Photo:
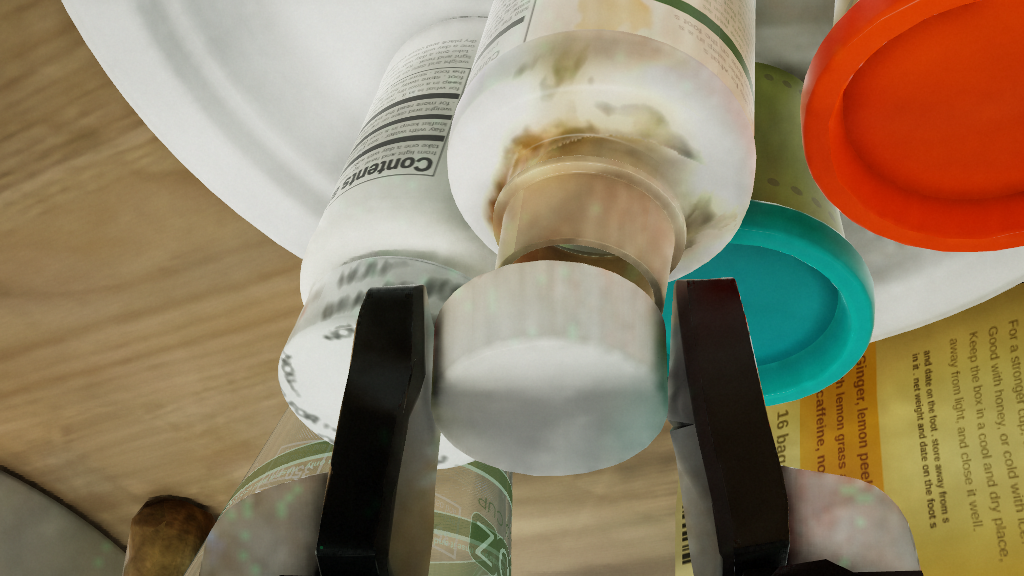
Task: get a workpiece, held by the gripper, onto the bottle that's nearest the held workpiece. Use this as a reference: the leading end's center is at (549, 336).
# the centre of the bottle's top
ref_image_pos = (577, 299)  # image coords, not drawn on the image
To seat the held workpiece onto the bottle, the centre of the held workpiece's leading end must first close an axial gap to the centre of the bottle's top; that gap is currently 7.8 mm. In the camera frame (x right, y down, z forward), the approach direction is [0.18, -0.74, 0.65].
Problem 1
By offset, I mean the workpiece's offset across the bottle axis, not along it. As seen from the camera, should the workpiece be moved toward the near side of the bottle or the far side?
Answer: far
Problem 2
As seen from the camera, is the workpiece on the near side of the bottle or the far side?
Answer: near
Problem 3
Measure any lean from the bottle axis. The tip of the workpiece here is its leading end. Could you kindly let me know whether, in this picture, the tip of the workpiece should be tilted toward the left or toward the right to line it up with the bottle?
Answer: The tip should be tilted toward the right.
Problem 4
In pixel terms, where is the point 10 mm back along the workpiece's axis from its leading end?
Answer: (549, 406)
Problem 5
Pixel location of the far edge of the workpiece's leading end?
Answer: (538, 402)
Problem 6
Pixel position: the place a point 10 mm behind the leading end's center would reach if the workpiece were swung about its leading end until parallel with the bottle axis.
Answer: (536, 405)
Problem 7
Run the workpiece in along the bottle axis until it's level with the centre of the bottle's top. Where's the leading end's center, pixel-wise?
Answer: (559, 287)
